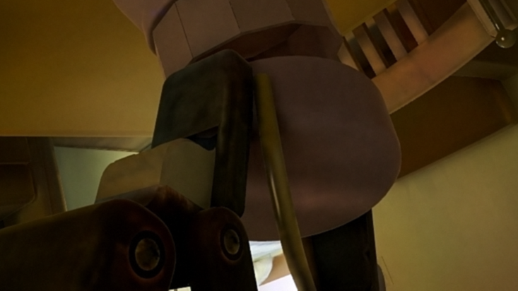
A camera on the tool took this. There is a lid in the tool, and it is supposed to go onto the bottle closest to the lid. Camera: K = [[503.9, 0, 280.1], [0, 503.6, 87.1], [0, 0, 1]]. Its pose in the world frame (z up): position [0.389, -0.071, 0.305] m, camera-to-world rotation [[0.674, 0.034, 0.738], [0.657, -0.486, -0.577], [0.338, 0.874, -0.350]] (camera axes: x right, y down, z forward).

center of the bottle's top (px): (258, 72)
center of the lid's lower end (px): (279, 131)
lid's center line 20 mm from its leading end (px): (290, 194)
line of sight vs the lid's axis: 54°
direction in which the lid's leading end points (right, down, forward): [-0.14, -0.74, 0.66]
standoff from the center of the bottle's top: 19 mm
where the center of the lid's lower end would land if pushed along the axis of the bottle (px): (257, 73)
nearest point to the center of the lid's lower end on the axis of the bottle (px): (279, 130)
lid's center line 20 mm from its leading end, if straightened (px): (304, 199)
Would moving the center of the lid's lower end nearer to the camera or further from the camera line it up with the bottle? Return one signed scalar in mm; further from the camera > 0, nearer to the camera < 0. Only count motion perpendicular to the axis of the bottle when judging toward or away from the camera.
0
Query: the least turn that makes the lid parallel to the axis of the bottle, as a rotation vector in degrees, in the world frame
[7, 22, 0]
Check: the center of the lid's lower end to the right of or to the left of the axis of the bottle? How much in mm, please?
0 mm
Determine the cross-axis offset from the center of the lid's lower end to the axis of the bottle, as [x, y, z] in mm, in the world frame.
[-0.1, 0.3, 0.0]
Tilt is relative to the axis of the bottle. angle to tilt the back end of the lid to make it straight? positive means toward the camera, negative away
-21°
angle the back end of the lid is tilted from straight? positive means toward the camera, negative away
+21°
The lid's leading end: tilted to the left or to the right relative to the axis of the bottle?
right
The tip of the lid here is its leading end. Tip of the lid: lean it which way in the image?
Left
